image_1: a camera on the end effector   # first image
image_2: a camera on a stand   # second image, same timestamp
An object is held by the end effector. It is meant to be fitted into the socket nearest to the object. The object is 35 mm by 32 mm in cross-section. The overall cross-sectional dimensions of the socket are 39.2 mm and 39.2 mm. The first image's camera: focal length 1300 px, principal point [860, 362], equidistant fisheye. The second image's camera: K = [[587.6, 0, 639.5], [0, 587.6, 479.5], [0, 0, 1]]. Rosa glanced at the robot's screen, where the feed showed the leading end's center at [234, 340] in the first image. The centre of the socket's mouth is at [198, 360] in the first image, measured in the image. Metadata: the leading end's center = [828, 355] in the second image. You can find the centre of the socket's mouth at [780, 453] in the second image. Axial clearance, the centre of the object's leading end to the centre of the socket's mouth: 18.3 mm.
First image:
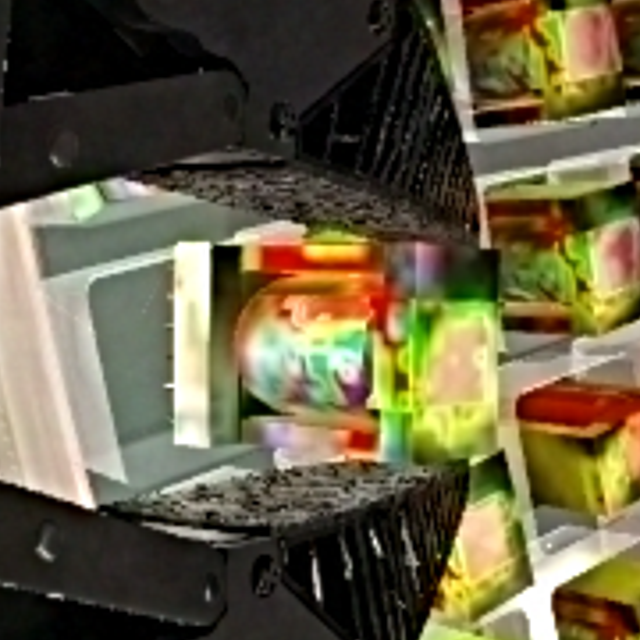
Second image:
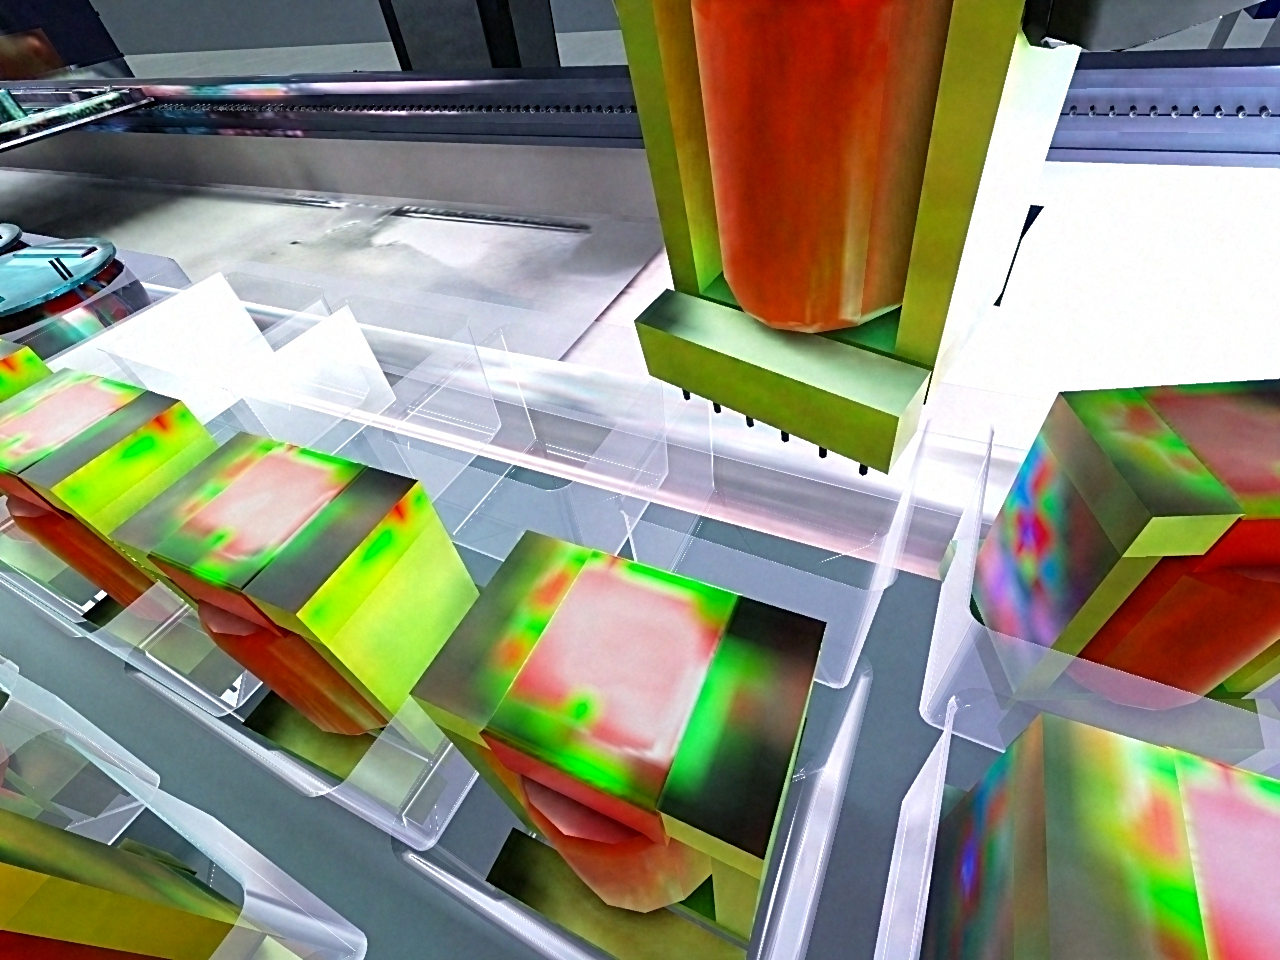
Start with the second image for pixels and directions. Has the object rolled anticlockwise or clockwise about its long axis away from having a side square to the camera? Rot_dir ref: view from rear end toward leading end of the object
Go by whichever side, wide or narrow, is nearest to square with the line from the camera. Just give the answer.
clockwise
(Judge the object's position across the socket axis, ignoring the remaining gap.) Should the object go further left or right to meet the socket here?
left
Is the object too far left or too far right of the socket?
right
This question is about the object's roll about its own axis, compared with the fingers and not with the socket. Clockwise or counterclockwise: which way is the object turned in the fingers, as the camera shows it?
counterclockwise
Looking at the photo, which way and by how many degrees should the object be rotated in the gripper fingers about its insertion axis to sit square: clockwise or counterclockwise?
clockwise, 2°
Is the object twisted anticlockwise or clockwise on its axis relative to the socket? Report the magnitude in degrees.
clockwise, 14 degrees
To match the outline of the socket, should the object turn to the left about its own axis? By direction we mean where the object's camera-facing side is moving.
no
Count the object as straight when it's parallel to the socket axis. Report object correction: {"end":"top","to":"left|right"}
{"end":"top","to":"right"}
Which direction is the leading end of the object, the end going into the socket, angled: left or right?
right
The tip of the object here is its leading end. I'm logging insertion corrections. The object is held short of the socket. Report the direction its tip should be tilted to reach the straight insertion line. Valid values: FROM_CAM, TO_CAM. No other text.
TO_CAM
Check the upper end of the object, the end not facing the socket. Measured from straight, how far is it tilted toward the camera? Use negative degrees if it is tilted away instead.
10°
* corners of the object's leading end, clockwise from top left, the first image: [167, 263], [299, 268], [297, 410], [165, 420]
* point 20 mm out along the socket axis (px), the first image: [250, 367]
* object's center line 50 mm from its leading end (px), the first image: [447, 352]
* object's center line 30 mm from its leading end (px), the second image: [840, 117]
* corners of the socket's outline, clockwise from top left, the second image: [708, 360], [937, 403], [890, 596], [607, 508]
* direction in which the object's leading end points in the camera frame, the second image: [0.22, 0.58, 0.79]
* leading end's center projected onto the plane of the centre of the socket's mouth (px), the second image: [814, 455]
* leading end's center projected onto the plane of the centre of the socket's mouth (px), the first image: [187, 336]
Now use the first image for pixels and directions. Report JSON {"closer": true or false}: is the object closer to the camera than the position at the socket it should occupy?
{"closer": true}
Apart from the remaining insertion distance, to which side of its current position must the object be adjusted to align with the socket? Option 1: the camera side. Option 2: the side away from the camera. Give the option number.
2
